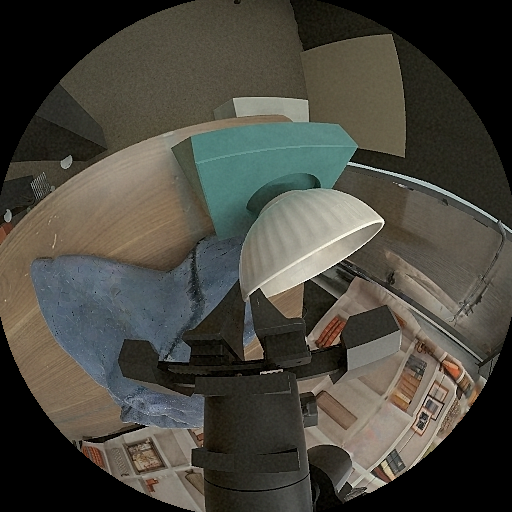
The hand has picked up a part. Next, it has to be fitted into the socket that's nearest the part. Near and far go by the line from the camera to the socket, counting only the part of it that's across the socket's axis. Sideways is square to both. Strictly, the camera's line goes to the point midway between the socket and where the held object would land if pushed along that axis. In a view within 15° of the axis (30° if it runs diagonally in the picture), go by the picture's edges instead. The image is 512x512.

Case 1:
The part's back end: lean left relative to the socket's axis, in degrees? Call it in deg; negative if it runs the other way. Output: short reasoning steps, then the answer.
Leading end at [283, 209]
50 mm back along its center line: [309, 253]
If it were straight, that would be at [303, 256]
The difference has a component of 6.8 px right
At about 1.1 px/mm, that's 6.8 / 1.1 = 6.2 mm
Its back end leans asin(6.2 / 50) = 7° that way, so its leading end points left
Answer: -7
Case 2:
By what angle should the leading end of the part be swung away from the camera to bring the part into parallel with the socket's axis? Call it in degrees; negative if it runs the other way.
-1
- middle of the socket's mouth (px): [284, 200]
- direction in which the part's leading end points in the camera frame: [-0.41, -0.86, 0.32]
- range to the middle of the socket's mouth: 18.3 cm
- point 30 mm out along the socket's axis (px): [296, 226]
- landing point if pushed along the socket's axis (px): [280, 203]
